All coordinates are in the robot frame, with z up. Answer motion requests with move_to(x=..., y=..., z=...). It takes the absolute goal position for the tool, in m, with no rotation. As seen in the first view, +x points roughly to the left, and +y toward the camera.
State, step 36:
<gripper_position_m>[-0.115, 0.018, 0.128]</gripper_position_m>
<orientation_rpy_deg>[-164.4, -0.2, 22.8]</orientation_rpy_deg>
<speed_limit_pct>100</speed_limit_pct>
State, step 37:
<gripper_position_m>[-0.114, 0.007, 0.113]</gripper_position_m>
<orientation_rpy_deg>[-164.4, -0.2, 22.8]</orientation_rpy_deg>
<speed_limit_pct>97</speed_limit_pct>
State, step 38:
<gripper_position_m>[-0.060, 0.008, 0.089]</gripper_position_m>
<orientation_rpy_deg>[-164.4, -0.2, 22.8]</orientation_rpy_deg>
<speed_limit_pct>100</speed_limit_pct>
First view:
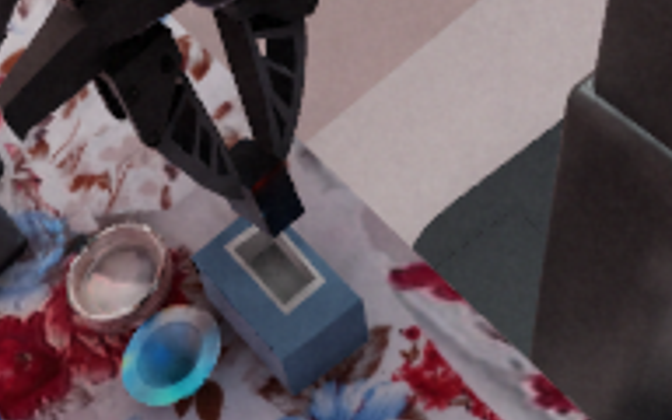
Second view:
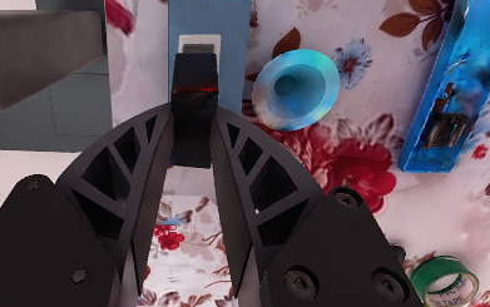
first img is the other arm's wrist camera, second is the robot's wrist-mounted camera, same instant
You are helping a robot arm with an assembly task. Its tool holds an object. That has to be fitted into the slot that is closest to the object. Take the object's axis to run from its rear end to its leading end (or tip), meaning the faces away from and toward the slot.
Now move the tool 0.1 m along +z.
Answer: move_to(x=-0.060, y=0.008, z=0.189)
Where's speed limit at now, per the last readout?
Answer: 100%
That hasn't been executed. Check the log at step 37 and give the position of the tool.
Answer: [-0.114, 0.007, 0.113]
